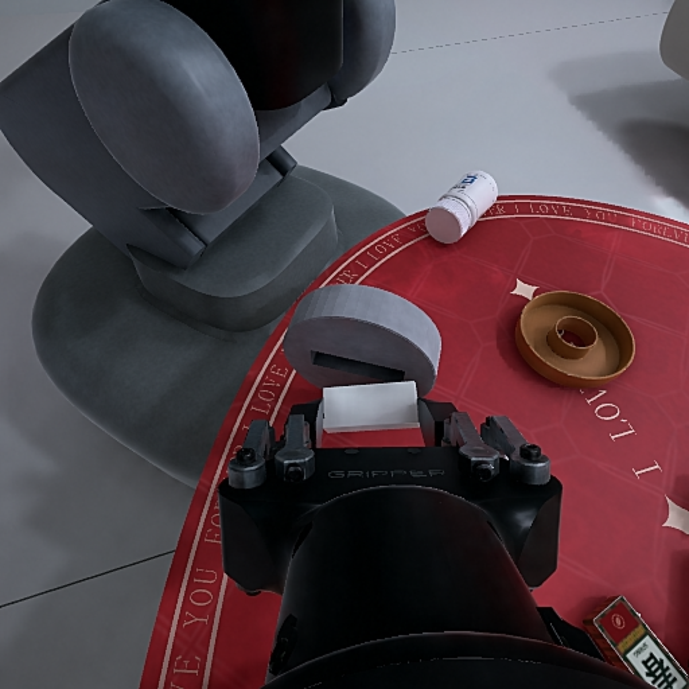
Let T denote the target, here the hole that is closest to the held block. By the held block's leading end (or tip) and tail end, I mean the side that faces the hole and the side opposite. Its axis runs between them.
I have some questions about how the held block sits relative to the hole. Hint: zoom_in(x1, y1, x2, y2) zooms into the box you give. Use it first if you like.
zoom_in(280, 320, 500, 540)
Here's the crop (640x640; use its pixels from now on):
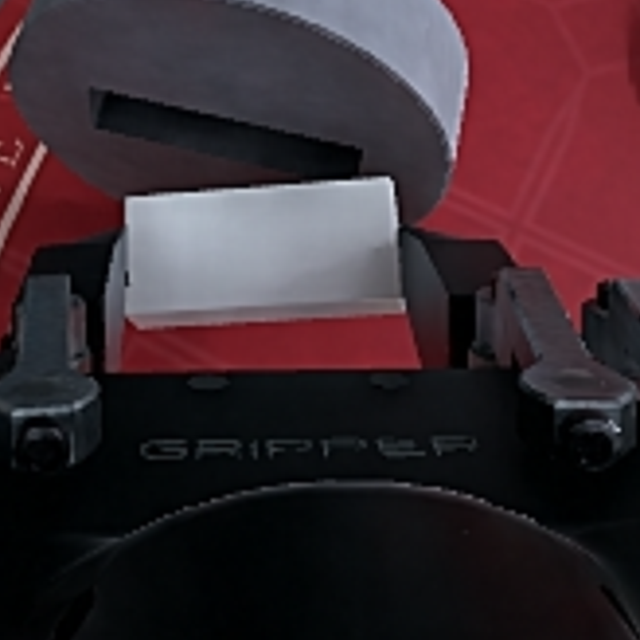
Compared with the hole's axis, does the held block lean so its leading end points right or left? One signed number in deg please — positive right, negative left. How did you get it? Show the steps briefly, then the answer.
Leading end at x=259, y=195
20 mm back along its center line: x=263, y=301
If it were straight, that would be at x=234, y=291
The difference has a component of 30.7 px right
At about 5.56 px/mm, that's 30.7 / 5.56 = 5.5 mm
Its tail end leans asin(5.5 / 20) = 16° that way, so its leading end points left
=> -16
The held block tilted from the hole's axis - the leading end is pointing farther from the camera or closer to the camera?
closer
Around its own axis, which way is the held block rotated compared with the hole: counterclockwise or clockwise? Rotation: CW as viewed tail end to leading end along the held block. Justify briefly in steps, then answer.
Across its leading end, its midline runs from x=130, y=205 to x=393, y=185
Matched to the hole, that would run from x=127, y=197 to x=392, y=194
So it's rolled about 10° counterclockwise
=> counterclockwise
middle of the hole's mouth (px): x=222, y=138
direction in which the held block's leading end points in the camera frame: [-0.01, -0.91, 0.42]
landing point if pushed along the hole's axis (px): x=271, y=150
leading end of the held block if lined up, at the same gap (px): x=209, y=182
